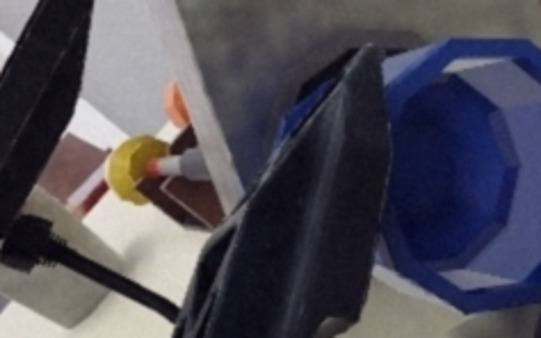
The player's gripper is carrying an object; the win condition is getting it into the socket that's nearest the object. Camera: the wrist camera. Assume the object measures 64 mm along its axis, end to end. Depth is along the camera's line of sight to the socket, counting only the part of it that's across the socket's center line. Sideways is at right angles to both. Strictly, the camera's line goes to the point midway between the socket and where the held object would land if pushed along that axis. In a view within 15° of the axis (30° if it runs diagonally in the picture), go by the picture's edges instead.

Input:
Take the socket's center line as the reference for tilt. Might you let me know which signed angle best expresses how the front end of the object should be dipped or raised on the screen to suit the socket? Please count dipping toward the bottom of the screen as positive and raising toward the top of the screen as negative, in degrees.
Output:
-8°
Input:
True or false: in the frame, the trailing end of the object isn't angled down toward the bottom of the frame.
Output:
True
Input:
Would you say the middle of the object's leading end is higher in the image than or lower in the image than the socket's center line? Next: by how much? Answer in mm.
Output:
8 mm lower
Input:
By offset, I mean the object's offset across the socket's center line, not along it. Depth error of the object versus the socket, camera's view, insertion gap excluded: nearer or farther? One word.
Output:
nearer
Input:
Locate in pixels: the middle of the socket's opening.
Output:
(378, 140)
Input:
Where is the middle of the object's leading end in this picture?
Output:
(361, 171)
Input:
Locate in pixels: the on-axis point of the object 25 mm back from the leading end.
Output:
(404, 171)
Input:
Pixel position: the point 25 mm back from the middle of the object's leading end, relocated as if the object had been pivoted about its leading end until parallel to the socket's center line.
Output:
(402, 189)
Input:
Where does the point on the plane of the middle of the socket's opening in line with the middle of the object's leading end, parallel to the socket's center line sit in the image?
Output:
(354, 168)
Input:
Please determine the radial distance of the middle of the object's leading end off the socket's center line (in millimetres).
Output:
9
